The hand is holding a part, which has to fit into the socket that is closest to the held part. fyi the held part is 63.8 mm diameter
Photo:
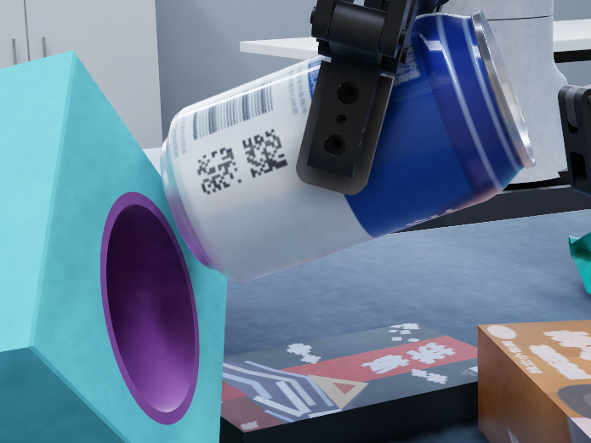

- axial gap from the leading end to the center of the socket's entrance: 10.8 mm
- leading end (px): x=192, y=203
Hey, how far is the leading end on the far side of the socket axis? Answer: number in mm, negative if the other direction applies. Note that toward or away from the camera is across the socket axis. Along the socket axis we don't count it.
25.9
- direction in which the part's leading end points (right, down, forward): [-0.90, 0.31, 0.30]
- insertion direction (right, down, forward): [-0.93, 0.18, 0.31]
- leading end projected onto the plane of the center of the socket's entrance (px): x=164, y=209
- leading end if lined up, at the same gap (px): x=183, y=301
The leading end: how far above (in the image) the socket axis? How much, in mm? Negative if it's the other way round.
31.9
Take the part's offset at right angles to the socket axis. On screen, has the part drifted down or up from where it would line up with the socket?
Up
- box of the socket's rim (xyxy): [106, 205, 194, 411]
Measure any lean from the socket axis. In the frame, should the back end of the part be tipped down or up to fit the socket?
down
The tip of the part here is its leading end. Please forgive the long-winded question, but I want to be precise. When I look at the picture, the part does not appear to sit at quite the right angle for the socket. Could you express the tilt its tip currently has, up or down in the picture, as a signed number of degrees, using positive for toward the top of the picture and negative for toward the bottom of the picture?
-8°
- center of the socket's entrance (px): x=153, y=307
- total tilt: 8°
